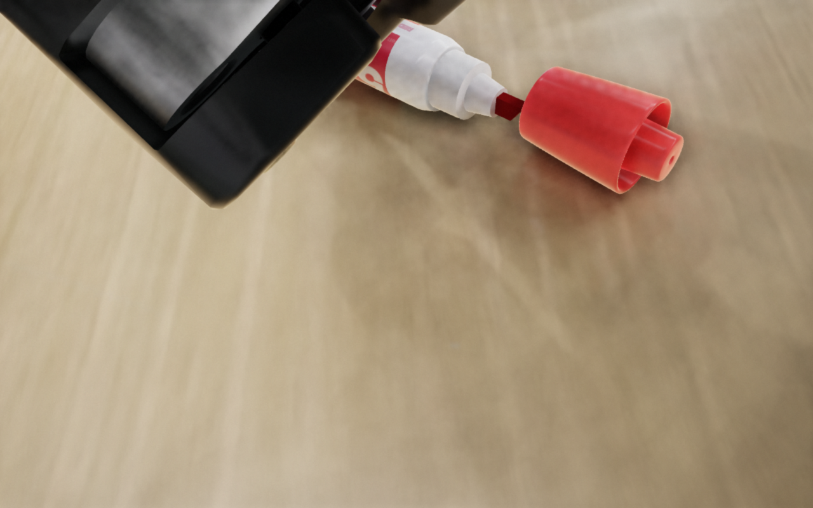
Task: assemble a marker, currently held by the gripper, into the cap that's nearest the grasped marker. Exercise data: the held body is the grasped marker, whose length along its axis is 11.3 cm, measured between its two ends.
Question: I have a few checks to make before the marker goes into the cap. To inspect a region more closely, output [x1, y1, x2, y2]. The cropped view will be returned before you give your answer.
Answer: [380, 0, 570, 190]
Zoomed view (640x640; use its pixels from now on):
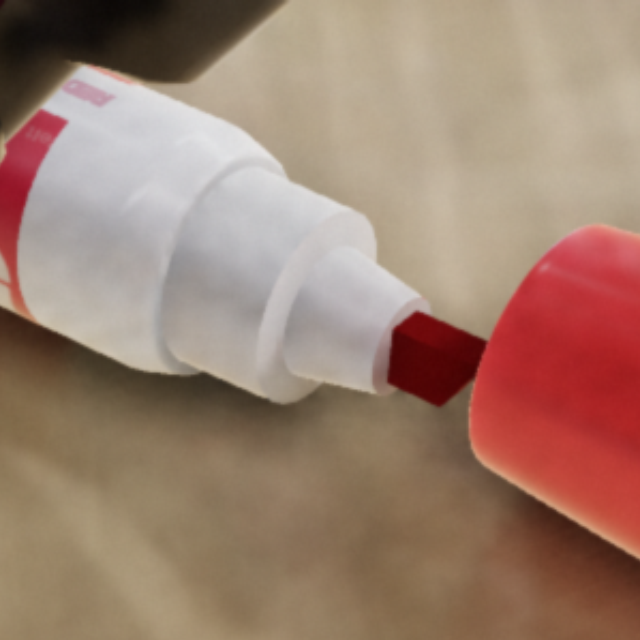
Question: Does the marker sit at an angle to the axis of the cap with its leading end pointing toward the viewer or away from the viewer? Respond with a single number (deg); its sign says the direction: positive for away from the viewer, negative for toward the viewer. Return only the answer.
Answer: 1.5
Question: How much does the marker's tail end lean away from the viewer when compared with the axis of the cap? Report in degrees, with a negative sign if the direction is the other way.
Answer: -1.5
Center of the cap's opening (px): [545, 348]
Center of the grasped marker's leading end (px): [491, 375]
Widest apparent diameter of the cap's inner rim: 242 px
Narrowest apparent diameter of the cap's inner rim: 93 px
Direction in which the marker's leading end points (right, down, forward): [0.76, 0.47, -0.44]
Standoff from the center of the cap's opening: 2.7 mm
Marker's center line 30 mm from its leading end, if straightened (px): [118, 208]
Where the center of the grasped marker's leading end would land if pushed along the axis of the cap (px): [528, 392]
